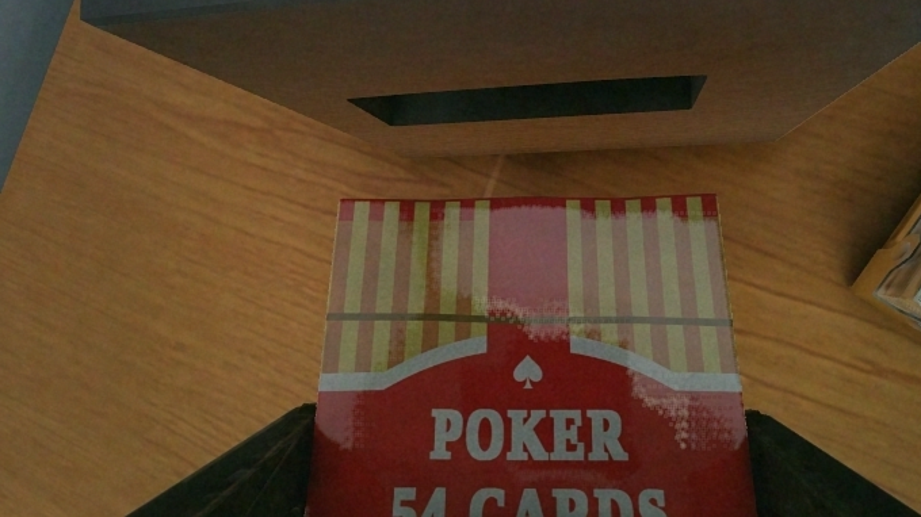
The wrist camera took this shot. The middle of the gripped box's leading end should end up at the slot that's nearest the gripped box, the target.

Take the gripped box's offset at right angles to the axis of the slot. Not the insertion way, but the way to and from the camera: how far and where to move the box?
9.2 mm farther from the camera
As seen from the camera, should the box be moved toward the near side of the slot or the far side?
far
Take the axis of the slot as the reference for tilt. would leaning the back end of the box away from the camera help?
yes
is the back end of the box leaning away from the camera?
no
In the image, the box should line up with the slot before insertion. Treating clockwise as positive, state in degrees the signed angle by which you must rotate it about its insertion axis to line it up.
-9°
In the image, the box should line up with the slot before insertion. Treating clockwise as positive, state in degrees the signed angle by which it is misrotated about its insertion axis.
+9°
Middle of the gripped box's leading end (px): [526, 212]
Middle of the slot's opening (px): [524, 104]
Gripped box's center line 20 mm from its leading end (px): [527, 318]
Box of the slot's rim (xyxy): [339, 72, 710, 126]
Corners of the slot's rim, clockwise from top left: [339, 98], [710, 72], [691, 109], [392, 126]
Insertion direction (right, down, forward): [-0.01, -1.00, 0.05]
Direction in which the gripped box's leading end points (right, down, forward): [0.00, -0.95, 0.30]
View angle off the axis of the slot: 75°
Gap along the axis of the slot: 23.3 mm
